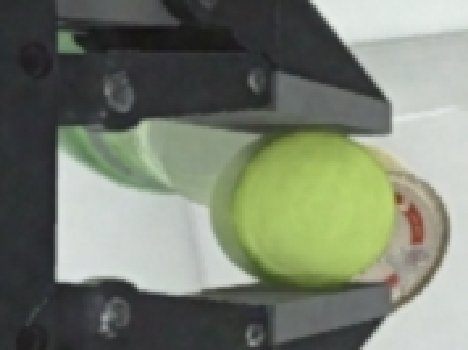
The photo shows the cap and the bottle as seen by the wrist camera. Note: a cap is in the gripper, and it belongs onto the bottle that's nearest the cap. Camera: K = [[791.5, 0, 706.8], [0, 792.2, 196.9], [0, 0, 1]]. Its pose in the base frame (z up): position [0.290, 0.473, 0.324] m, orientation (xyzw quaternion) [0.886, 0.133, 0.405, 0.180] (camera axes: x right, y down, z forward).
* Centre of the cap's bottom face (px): x=296, y=208
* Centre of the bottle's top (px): x=233, y=154
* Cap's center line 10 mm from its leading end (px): x=317, y=208
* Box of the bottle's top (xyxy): [161, 97, 297, 209]
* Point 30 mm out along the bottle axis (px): x=282, y=217
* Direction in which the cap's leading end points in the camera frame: [-0.74, 0.01, 0.68]
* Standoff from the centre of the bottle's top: 26.8 mm
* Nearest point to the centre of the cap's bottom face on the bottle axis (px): x=276, y=210
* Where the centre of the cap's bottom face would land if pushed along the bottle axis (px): x=252, y=154
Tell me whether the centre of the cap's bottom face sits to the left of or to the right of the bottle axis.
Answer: Right
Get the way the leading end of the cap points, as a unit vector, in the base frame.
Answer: [0.05, -0.44, -0.90]
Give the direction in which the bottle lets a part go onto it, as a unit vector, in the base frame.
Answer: [0.00, 0.00, -1.00]
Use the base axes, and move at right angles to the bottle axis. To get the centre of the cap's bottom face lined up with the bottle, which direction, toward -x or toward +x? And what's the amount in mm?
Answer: -x, 3.6 mm
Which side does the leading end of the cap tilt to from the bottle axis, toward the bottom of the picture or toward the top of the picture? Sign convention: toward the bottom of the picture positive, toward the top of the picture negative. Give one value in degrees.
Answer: 24
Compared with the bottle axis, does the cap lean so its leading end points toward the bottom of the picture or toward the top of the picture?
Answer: Down
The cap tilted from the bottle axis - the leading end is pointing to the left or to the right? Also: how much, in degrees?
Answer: Left, 10°
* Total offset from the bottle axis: 3.6 mm
